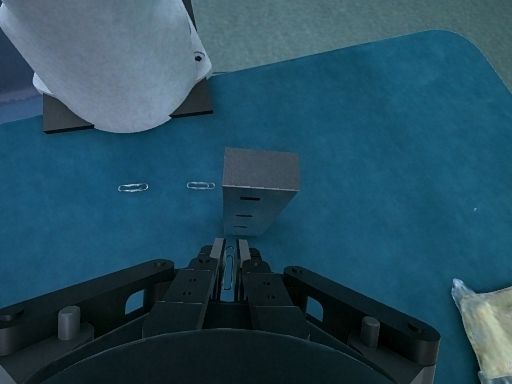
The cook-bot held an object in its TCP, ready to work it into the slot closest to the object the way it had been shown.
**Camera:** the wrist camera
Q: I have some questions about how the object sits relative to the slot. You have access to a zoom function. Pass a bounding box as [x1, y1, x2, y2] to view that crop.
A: [160, 210, 290, 340]
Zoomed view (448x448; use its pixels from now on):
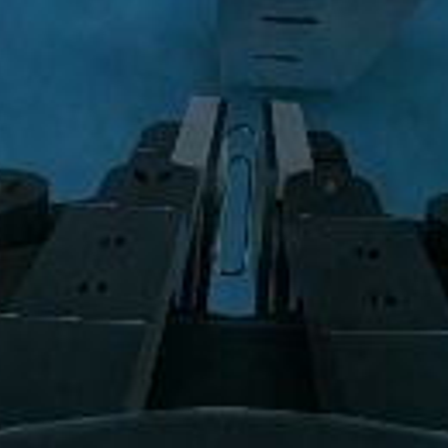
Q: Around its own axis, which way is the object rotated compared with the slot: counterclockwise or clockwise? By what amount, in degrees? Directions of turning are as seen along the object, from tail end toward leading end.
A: Can't tell exactly from this view: somewhere between 33° clockwise and 8° counterclockwise. I'd look again from closer, or from another side.
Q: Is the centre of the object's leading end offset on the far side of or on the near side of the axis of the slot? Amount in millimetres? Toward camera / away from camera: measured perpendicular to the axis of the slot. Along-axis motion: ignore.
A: Unclear from this view: probably between 3.0 mm to the near side and 10.0 mm to the far side. I'd look again from closer, or from another side.
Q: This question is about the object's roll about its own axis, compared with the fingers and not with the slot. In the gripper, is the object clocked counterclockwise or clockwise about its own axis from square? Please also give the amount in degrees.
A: Unclear from this view: probably between 28° clockwise and 13° counterclockwise. I'd look again from closer, or from another side.
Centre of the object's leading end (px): (242, 124)
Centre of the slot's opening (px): (290, 20)
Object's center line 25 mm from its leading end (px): (233, 260)
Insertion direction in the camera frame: [0.03, -0.95, 0.31]
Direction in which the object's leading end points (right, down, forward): [0.01, -0.84, 0.54]
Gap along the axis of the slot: 20.7 mm
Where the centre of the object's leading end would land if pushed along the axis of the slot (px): (249, 18)
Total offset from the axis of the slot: 8.0 mm
